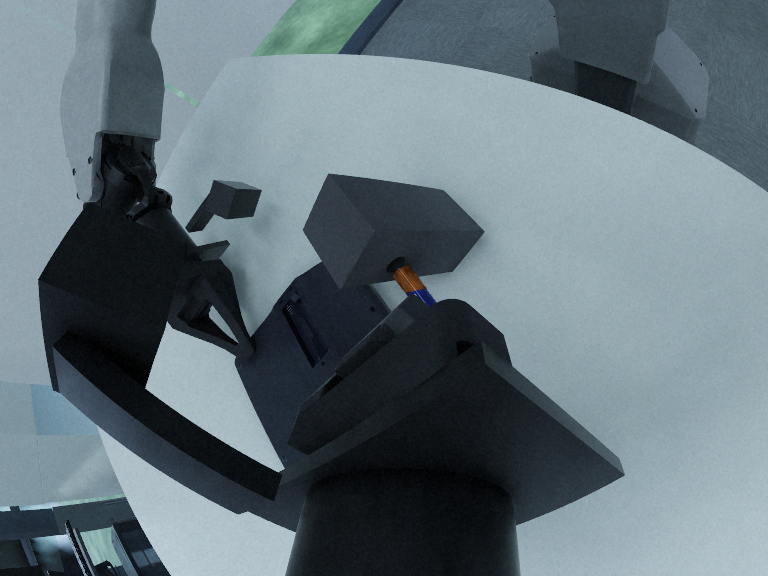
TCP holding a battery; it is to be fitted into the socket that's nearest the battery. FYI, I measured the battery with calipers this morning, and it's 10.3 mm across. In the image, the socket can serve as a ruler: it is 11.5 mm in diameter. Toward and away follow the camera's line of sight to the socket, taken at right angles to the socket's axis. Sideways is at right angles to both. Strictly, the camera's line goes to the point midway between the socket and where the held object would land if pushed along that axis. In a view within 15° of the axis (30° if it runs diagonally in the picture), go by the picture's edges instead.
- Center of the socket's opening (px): x=395, y=264
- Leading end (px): x=399, y=268
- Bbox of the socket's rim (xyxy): [386, 256, 405, 272]
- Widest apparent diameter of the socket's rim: 23 px
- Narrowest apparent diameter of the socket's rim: 10 px
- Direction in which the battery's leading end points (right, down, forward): [-0.58, -0.78, 0.24]
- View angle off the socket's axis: 64°

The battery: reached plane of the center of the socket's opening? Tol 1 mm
Yes
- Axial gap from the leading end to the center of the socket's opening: 0 mm
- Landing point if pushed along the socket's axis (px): x=398, y=268

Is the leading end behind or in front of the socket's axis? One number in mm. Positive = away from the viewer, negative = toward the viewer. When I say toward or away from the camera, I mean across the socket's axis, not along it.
5

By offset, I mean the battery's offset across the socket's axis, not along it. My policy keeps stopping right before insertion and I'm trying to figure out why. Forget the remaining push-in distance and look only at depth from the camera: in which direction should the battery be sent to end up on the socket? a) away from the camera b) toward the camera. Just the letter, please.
b

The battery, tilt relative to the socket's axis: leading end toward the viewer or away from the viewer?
Toward

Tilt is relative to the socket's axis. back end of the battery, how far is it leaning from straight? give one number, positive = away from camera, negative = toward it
+10°
